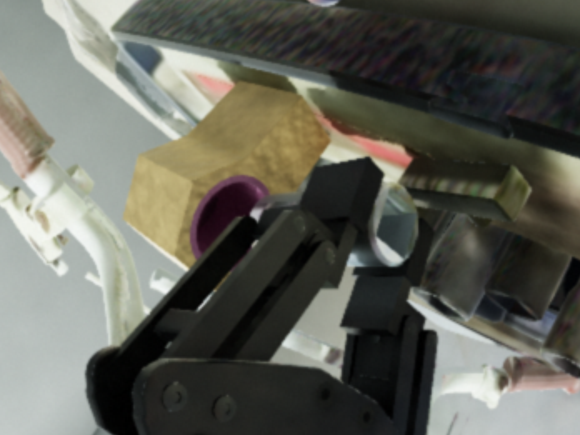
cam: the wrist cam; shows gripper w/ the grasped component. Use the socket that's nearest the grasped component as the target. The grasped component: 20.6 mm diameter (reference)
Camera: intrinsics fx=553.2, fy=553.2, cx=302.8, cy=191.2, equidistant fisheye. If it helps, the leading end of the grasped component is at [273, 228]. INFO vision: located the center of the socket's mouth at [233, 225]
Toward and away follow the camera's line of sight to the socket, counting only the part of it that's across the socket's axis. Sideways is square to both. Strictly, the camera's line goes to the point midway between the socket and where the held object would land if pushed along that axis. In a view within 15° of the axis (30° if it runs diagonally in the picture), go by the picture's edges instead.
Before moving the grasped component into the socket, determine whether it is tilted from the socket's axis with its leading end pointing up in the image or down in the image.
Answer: down

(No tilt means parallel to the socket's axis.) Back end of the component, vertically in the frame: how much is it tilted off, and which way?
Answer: 19°, up

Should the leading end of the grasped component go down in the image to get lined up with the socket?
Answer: yes

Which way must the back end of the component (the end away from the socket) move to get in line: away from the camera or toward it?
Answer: Away from the camera

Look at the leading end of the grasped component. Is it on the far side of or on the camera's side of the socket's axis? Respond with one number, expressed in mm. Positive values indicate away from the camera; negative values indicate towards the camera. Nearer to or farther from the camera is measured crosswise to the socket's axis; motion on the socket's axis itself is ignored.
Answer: 8

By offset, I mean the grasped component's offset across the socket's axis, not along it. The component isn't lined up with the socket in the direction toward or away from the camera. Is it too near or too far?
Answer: Too far
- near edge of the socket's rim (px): [202, 209]
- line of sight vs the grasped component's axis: 42°
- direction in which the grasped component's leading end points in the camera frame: [-0.70, 0.07, 0.71]
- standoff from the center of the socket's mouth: 7 mm
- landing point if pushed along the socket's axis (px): [258, 221]
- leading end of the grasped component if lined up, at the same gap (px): [248, 233]
